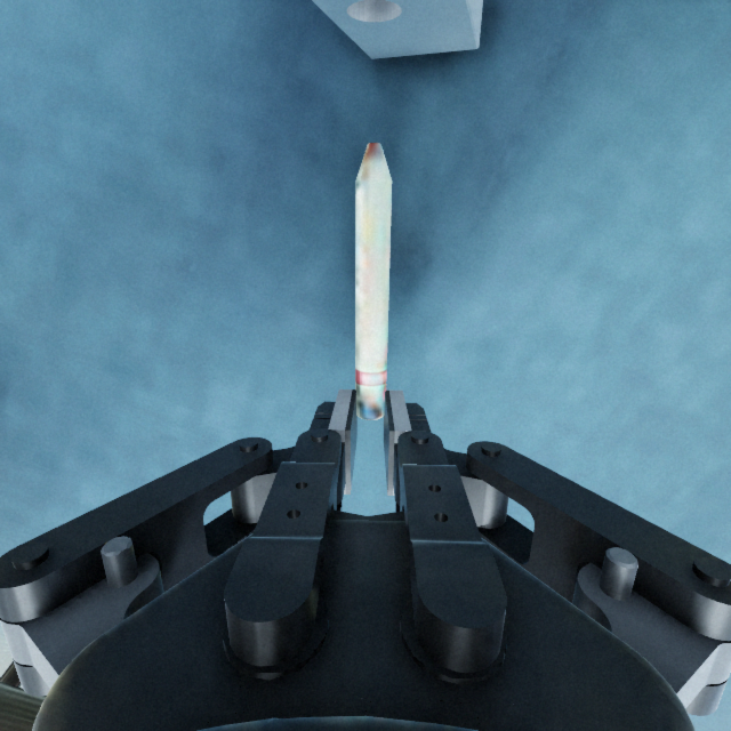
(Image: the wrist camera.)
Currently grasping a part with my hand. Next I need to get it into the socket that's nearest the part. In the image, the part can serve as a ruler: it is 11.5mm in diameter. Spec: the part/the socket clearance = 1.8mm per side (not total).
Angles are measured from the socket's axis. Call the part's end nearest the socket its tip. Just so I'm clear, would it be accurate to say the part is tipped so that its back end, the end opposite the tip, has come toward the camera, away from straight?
Yes
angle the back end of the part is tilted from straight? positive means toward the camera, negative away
+5.0°
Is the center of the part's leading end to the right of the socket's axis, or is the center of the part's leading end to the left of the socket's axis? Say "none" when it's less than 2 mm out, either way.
none
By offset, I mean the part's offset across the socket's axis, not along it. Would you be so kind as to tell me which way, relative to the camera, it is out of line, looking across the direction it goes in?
Away from the camera
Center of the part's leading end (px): (374, 143)
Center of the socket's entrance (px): (374, 11)
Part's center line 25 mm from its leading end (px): (373, 227)
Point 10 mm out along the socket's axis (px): (373, 55)
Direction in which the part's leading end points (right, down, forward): [0.01, -0.95, -0.30]
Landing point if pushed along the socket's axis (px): (375, 14)
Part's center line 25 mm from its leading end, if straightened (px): (373, 227)
